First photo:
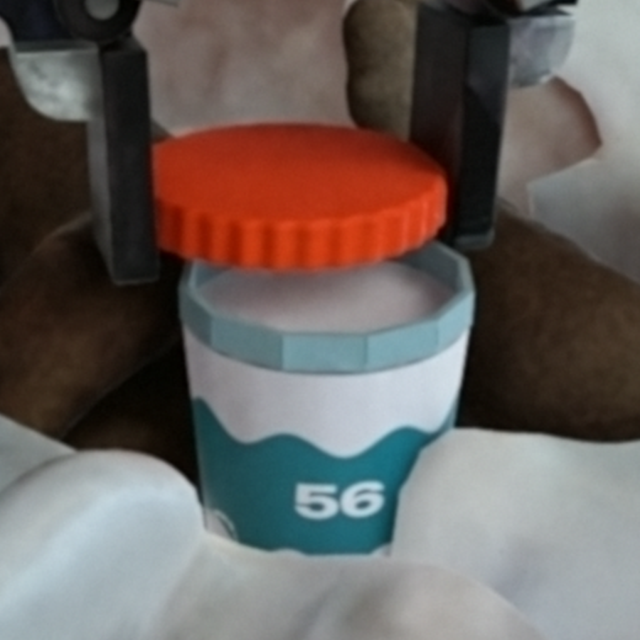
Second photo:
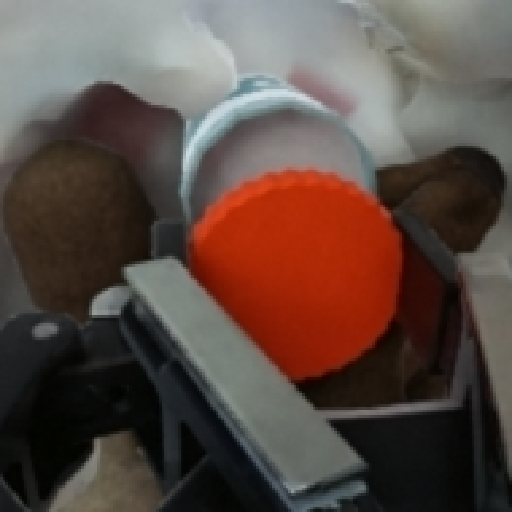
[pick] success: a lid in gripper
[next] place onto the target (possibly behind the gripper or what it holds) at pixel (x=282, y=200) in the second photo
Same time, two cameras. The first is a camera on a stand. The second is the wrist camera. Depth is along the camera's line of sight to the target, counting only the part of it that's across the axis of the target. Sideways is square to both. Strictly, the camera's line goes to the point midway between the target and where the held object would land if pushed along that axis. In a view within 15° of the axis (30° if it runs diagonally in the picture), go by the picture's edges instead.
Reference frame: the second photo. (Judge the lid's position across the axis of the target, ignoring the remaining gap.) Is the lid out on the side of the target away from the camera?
Yes
